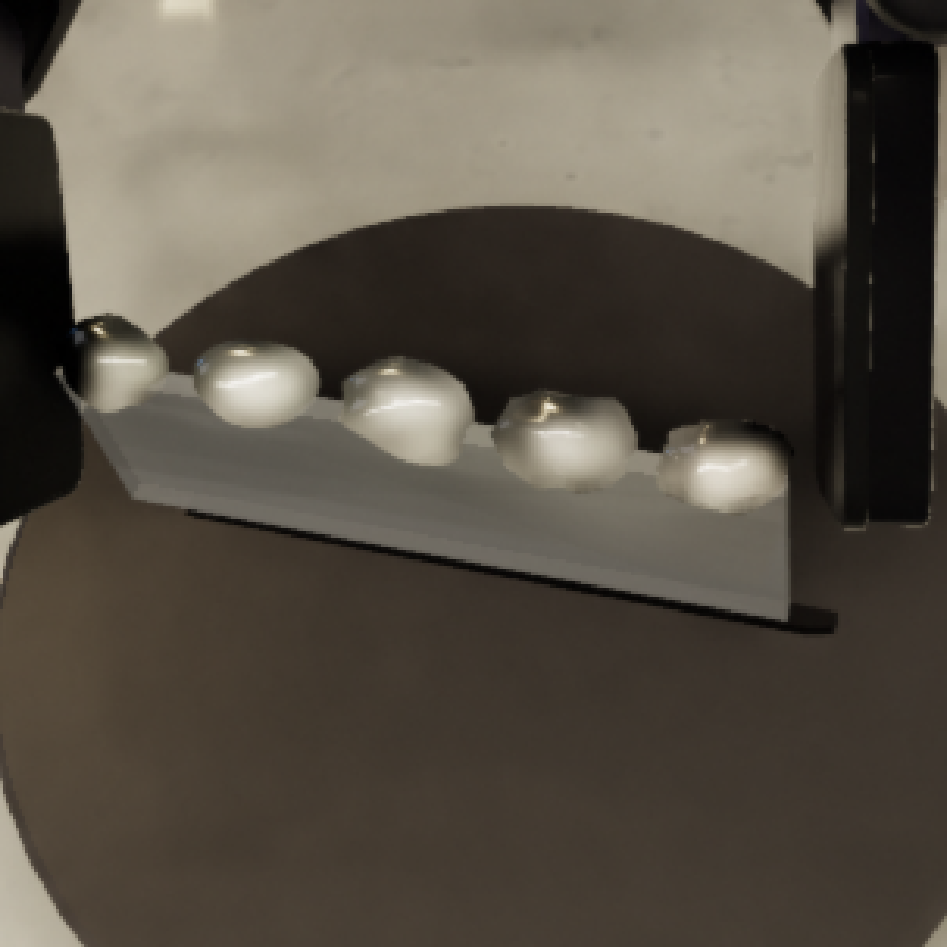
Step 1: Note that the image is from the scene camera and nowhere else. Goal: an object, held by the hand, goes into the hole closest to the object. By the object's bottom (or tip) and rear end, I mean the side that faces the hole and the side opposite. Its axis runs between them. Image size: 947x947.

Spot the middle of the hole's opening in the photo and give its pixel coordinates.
(497, 559)
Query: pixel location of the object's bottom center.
(448, 549)
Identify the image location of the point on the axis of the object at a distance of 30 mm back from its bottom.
(418, 424)
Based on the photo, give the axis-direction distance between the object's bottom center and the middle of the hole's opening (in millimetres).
3.8 mm
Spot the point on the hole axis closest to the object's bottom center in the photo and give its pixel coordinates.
(495, 541)
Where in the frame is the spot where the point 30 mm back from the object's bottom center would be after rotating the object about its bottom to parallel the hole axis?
(423, 385)
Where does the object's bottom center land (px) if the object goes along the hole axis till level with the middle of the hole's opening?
(451, 566)
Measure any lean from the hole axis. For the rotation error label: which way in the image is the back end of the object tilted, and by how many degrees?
Left, 1.7°
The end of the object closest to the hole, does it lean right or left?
It leans right.
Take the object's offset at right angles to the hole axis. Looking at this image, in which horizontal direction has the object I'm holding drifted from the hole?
To the left.
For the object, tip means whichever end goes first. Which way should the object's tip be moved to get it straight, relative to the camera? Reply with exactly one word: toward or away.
toward
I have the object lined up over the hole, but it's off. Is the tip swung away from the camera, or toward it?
Away from the camera.
